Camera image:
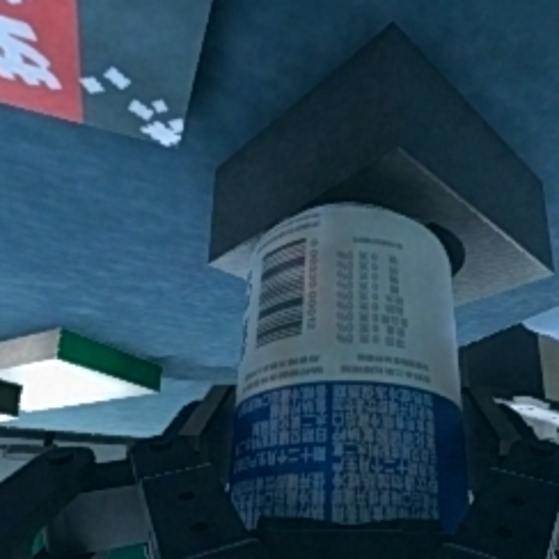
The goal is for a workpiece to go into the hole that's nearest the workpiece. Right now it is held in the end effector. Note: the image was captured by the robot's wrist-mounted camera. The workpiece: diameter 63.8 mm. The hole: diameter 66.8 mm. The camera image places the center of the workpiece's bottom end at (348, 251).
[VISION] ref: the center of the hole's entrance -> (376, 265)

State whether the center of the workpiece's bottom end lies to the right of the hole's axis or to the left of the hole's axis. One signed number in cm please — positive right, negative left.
-1.0

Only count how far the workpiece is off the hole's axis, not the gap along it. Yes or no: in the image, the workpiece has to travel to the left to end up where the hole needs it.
No

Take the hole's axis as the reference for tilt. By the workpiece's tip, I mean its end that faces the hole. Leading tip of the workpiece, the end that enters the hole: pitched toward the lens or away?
Away

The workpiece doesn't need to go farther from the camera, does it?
Yes, it does.
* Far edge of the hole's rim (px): (375, 301)
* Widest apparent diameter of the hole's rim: 175 px
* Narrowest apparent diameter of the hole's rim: 85 px
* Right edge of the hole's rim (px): (464, 262)
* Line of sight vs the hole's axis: 62°
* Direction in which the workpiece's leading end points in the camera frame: [0.02, -0.93, 0.38]
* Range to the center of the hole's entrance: 20.4 cm
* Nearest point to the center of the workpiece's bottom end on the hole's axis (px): (377, 290)
